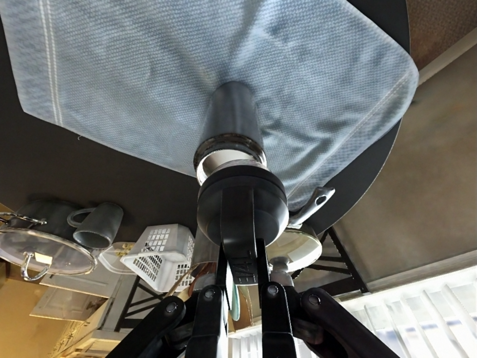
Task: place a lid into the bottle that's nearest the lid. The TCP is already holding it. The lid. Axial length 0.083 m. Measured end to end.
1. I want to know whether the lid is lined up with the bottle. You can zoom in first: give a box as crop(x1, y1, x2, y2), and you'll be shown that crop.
crop(130, 118, 370, 358)
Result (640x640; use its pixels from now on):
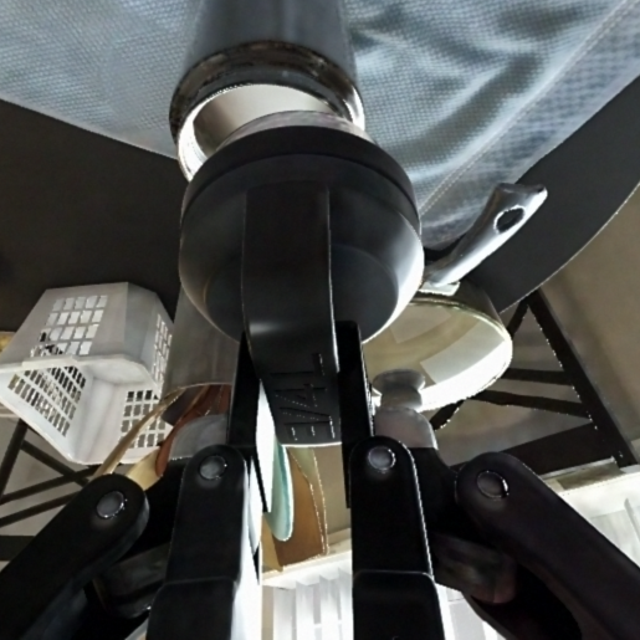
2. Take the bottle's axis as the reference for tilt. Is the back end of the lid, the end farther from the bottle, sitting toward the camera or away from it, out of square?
Toward the camera
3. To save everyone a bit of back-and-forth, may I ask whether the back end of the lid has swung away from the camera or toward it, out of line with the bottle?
Toward
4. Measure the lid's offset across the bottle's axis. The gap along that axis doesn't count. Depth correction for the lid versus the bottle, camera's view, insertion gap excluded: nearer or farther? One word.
farther
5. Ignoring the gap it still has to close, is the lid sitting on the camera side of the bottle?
Yes
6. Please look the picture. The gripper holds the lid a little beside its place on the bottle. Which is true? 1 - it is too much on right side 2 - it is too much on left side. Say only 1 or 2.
1
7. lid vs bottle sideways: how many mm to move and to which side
13 mm, left
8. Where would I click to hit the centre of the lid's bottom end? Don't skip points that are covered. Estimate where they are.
(298, 187)
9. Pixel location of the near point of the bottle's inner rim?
(264, 85)
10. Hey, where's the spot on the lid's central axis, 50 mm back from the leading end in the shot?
(300, 297)
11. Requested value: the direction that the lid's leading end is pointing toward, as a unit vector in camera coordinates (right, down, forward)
[0.00, -0.60, 0.80]
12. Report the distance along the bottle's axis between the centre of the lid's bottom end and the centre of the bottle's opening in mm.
24 mm
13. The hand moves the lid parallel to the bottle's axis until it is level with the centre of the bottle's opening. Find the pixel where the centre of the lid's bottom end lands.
(297, 145)
